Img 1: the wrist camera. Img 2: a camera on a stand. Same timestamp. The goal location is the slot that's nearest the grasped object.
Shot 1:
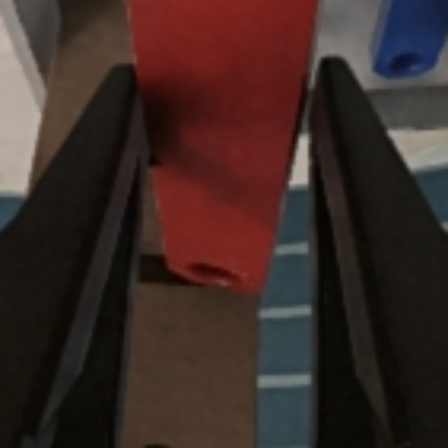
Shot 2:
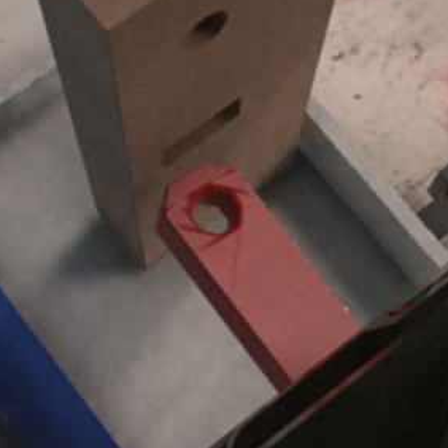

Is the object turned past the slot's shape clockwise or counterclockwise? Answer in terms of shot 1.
clockwise

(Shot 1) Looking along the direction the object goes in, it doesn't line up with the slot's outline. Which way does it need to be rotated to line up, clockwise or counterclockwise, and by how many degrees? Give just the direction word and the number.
counterclockwise 15

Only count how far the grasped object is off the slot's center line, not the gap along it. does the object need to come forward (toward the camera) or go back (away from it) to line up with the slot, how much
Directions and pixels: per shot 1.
back, 4.7 mm

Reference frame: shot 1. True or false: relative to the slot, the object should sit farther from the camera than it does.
True

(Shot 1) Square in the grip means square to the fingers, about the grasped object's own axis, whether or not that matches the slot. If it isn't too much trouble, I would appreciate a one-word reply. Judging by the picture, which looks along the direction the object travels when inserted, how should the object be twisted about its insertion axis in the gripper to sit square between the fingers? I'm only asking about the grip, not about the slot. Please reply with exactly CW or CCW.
CCW

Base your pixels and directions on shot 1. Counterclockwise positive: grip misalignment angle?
-15°

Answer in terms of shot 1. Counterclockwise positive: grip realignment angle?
+15°

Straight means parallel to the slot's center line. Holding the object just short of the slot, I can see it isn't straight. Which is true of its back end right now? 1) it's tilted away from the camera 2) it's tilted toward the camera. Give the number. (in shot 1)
1

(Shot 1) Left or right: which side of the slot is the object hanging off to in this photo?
right
